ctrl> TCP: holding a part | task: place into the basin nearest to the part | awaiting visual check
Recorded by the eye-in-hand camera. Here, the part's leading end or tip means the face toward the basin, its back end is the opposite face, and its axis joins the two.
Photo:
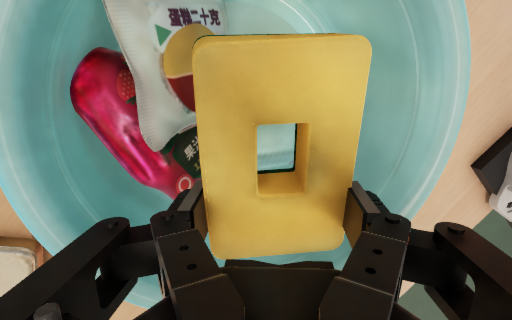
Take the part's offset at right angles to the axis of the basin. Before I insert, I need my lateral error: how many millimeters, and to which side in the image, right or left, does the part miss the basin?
1.1 mm, right
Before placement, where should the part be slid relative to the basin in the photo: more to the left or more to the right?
It should be slid more to the left.
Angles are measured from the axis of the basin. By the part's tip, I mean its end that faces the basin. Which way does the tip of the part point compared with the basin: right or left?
Right
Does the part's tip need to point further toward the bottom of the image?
Yes
